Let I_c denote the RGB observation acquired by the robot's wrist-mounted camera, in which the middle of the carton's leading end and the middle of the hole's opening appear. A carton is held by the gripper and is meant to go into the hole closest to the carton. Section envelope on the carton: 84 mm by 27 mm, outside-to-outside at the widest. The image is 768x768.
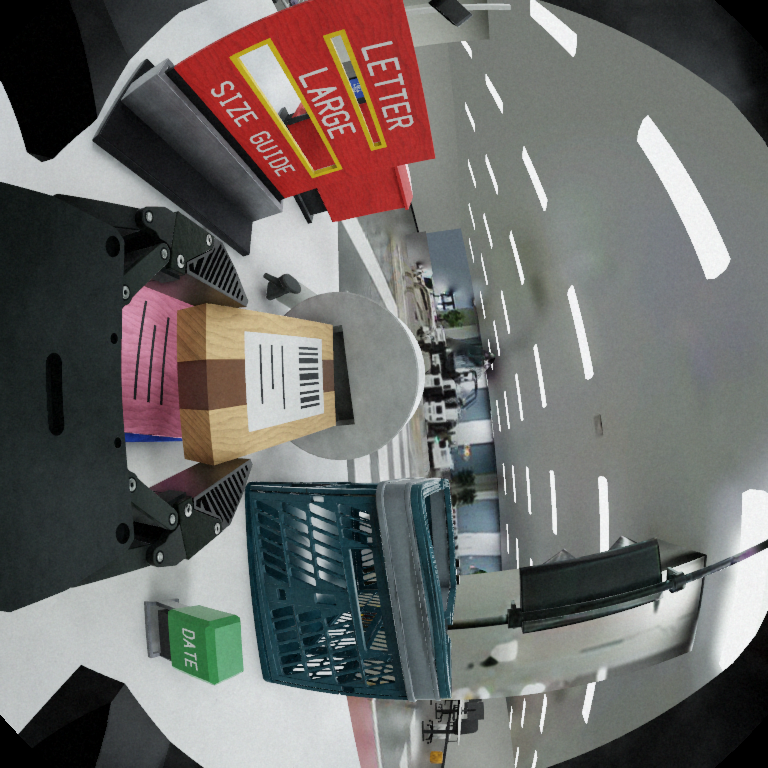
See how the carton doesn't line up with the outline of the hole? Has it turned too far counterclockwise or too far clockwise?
clockwise

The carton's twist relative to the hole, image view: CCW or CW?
CW

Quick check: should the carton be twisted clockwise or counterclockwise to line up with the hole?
counterclockwise

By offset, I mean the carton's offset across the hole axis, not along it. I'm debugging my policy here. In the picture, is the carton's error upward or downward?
Upward

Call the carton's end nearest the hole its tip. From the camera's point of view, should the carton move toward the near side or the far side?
Toward the near side.

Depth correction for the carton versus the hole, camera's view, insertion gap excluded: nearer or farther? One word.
nearer

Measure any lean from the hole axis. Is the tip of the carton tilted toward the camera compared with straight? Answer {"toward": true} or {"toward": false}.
{"toward": true}

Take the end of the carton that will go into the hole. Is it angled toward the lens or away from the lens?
Toward the lens
